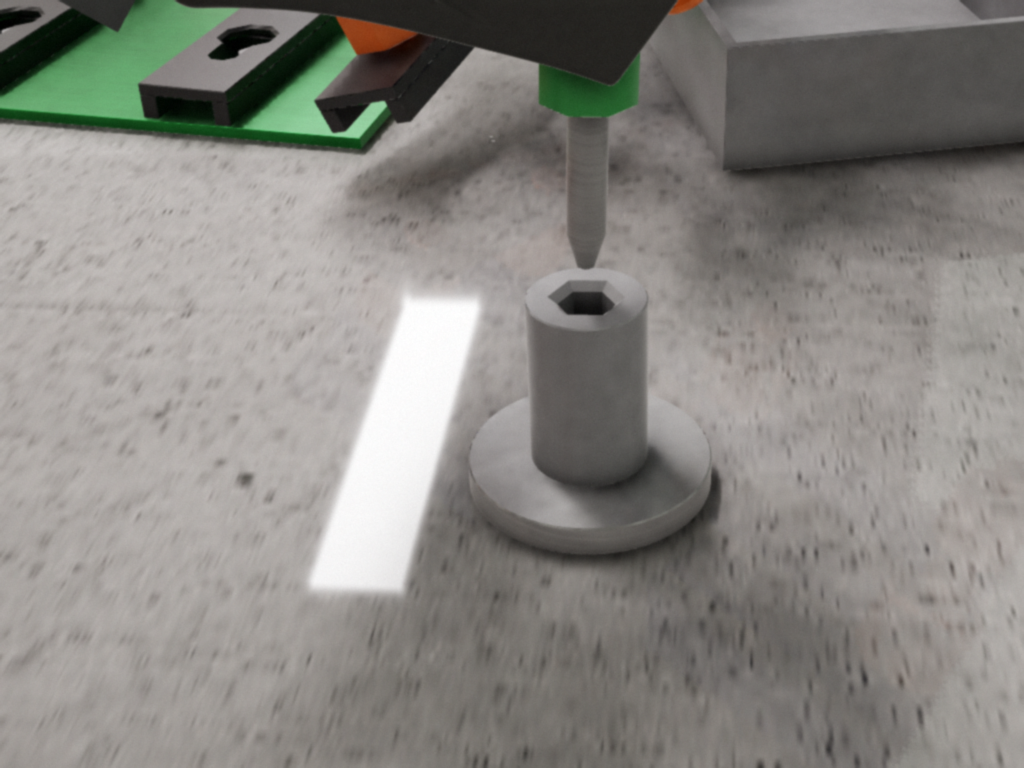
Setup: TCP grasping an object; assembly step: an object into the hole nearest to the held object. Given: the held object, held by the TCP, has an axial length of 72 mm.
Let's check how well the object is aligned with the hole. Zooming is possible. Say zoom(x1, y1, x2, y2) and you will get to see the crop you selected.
zoom(410, 50, 690, 330)
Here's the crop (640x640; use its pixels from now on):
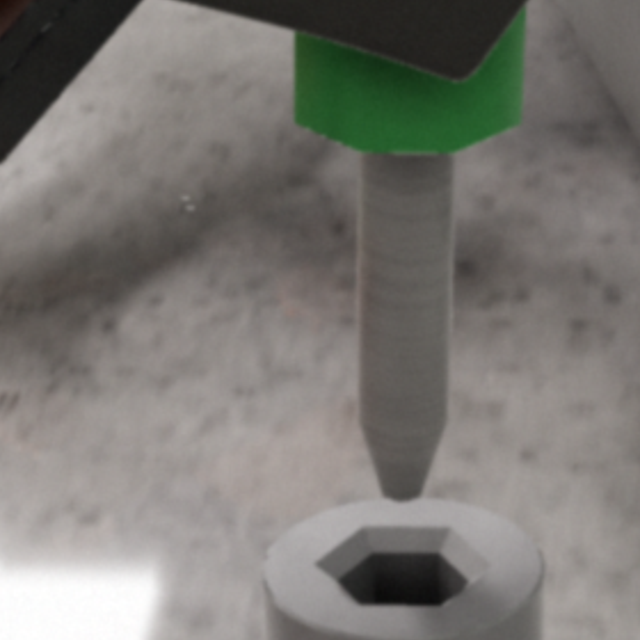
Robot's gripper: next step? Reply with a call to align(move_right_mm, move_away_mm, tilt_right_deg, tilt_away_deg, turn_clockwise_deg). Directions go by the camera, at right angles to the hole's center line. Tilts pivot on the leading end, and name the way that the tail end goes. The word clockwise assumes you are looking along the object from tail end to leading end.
align(-0.1, -0.7, -2, 1, 0)
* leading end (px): (401, 494)
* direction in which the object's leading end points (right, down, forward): [0.01, 0.82, 0.58]
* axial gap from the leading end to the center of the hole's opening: 5.9 mm
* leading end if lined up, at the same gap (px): (400, 498)
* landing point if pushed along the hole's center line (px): (402, 560)
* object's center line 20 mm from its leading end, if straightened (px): (396, 255)
